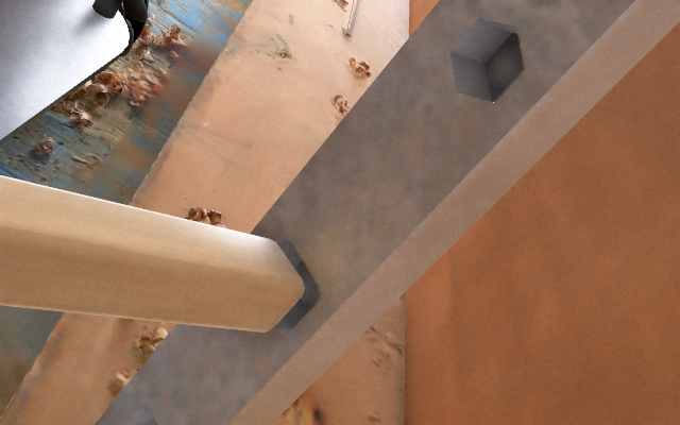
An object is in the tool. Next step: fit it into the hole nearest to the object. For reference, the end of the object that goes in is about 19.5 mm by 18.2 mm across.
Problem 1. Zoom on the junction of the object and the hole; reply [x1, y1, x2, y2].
[20, 25, 420, 425]
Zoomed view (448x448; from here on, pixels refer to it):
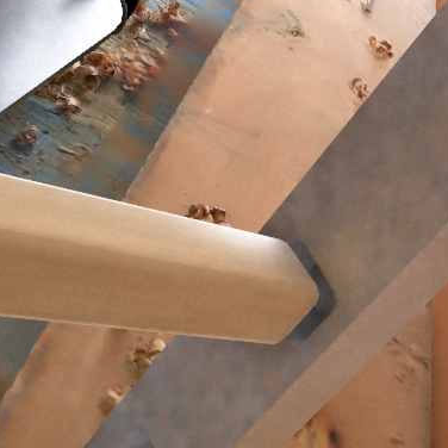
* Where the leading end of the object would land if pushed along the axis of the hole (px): (296, 291)
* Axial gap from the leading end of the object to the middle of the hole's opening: 3.7 mm
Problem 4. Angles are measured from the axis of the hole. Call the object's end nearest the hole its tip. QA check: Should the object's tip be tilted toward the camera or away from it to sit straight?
The tip should be tilted 5° toward the camera.
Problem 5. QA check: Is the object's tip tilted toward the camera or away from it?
The tip is tilted 5° away from the camera.
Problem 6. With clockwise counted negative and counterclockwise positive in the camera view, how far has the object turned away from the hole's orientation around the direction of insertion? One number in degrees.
+6°
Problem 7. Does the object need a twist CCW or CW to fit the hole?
It needs a 6° twist CW.
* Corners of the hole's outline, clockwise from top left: (298, 233), (340, 302), (294, 352), (255, 284)
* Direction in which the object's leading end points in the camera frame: [0.57, 0.18, 0.80]
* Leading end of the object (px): (285, 292)
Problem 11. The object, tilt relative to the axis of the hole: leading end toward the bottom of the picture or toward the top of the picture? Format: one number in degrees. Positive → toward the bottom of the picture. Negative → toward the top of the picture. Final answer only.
9
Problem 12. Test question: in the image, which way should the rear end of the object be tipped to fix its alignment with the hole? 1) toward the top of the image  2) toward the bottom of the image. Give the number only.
2
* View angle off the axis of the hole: 44°
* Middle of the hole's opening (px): (296, 292)
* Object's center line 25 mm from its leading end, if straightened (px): (201, 299)
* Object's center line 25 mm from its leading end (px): (209, 279)
